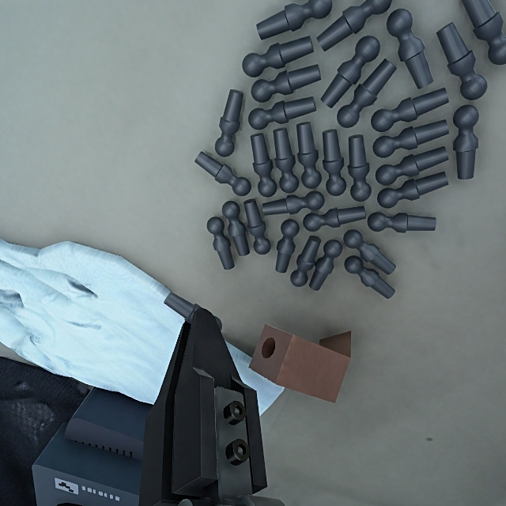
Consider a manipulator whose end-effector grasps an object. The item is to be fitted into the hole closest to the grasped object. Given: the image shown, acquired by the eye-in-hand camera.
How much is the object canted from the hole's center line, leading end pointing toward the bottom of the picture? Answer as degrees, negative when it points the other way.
11
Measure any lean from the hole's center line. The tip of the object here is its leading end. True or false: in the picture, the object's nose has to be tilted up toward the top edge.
True
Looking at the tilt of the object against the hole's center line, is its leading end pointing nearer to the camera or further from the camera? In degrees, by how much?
10° nearer
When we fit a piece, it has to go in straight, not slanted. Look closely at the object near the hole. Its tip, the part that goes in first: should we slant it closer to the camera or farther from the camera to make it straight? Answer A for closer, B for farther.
B
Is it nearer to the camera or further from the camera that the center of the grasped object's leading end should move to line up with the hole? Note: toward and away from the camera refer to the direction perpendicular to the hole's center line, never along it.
Nearer
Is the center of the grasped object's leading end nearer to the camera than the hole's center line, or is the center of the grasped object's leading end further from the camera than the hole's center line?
Further
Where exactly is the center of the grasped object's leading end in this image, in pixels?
[220, 330]
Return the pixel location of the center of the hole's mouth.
[268, 347]
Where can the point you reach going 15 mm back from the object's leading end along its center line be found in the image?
[186, 309]
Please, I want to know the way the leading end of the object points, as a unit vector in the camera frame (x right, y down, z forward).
[0.78, 0.56, 0.29]
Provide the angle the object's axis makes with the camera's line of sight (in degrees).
71
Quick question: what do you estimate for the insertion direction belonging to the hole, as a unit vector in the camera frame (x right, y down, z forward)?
[0.78, 0.39, 0.48]
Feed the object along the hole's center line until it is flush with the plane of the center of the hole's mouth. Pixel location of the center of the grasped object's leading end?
[264, 347]
